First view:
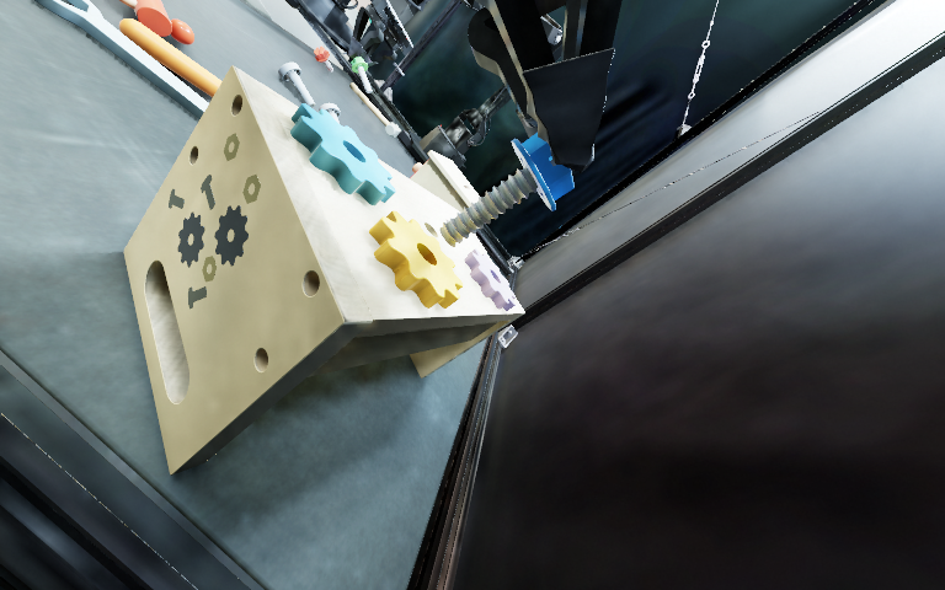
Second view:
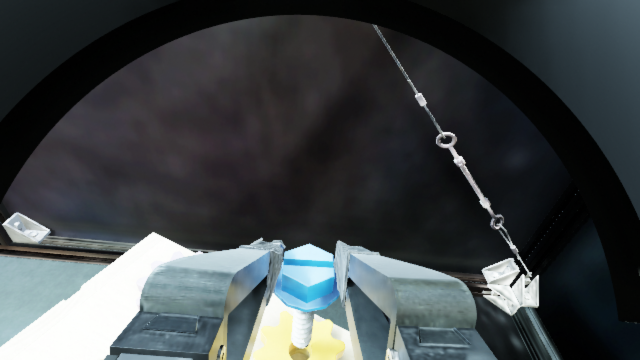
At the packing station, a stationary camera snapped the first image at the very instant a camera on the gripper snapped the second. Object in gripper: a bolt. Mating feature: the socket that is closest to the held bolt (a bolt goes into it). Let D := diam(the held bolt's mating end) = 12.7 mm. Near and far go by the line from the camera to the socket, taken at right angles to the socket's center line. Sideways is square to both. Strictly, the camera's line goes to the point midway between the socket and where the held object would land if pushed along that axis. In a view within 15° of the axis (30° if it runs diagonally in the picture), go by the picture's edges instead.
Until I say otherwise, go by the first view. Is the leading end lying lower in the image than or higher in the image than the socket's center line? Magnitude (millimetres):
Lower, 0.2 mm
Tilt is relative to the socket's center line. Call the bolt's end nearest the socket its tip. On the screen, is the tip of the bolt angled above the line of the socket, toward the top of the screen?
Yes
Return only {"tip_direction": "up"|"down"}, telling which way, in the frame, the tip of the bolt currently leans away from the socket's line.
{"tip_direction": "up"}
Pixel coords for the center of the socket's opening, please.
[427, 254]
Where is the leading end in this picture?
[446, 238]
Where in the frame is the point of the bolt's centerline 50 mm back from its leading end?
[539, 174]
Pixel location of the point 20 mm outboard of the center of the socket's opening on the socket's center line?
[457, 228]
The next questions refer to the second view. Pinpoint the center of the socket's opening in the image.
[300, 350]
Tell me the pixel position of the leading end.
[301, 338]
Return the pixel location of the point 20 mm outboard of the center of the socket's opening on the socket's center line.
[303, 332]
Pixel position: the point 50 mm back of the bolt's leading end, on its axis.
[307, 276]
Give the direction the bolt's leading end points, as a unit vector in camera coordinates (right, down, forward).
[-0.09, 0.86, 0.51]
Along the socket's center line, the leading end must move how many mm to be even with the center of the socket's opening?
12.5 mm
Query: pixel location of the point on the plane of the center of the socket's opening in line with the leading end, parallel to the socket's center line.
[299, 349]
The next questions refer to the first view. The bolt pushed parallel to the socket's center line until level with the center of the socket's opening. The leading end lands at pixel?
[427, 254]
